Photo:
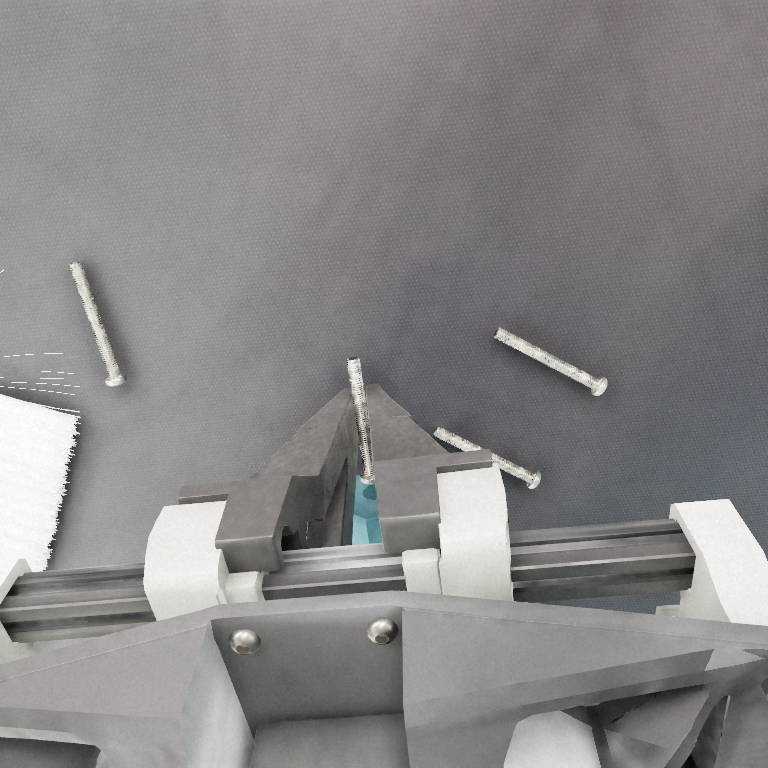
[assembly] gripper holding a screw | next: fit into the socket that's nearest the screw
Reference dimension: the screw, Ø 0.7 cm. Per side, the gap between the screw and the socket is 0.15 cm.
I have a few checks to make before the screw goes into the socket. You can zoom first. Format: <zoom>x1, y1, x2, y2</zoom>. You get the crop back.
<zoom>280, 370, 440, 530</zoom>
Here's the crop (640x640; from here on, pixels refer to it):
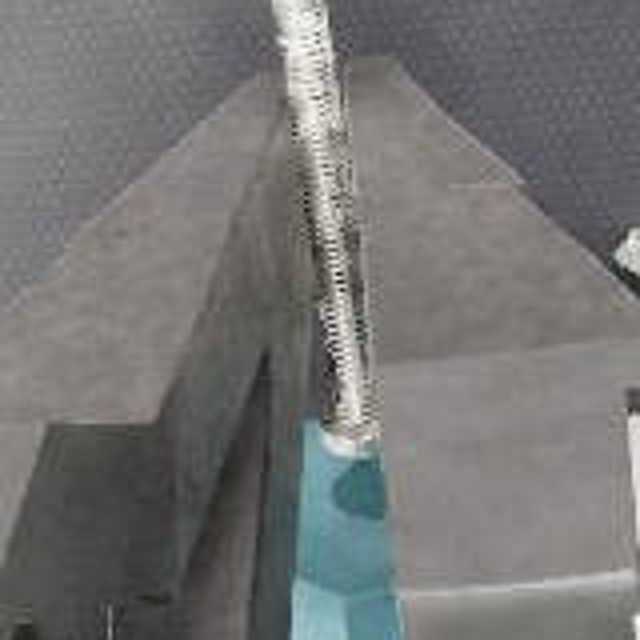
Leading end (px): (365, 443)
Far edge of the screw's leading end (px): (362, 420)
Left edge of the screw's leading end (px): (322, 450)
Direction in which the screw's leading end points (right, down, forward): [0.12, 0.90, 0.41]
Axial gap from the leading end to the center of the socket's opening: 0.50 cm
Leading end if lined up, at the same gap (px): (382, 431)
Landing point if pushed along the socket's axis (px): (374, 498)
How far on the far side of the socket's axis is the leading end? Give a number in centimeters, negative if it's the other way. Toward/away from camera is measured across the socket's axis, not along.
-0.15
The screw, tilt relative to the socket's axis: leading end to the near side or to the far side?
Far side
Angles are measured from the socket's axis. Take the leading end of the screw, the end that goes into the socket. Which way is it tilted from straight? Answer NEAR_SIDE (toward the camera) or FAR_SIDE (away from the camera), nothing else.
FAR_SIDE
